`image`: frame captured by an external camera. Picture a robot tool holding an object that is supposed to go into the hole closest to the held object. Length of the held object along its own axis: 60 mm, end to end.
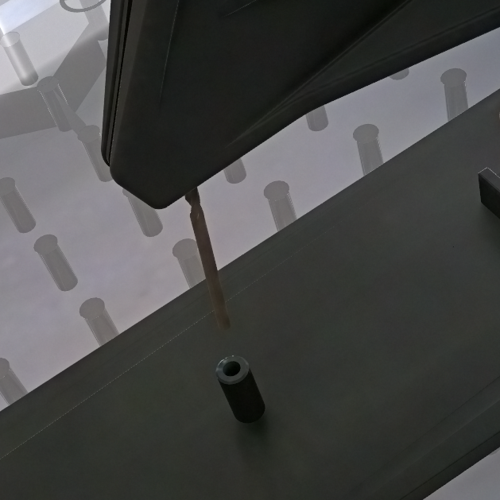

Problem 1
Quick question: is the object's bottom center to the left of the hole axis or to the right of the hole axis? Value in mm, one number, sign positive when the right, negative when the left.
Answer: 1.9
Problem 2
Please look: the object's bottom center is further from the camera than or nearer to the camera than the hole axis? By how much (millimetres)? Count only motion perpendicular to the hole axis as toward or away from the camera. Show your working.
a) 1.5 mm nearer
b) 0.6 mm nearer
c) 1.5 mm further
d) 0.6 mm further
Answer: Bottom at (224, 325), hole at (231, 368)
Gap along the axis ≈ 10.7 mm
Pushed straight in, it lands at (238, 358)
Its miss has a component of 6.6 px further from the camera
Scale that way ≈ 4.26 px/mm
Offset = 6.6 / 4.26 = 1.5 mm
So: c
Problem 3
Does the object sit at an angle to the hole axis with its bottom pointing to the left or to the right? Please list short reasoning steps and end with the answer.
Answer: Bottom at (224, 325)
30 mm back along its center line: (197, 216)
If it were straight, that would be at (179, 218)
The difference has a component of 17.2 px to the right
At about 6.21 px/mm, that's 17.2 / 6.21 = 2.8 mm
Its back end leans asin(2.8 / 30) = 5° that way, so its bottom points to the left
So: left
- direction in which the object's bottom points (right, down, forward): [0.16, 0.56, 0.81]
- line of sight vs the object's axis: 37°
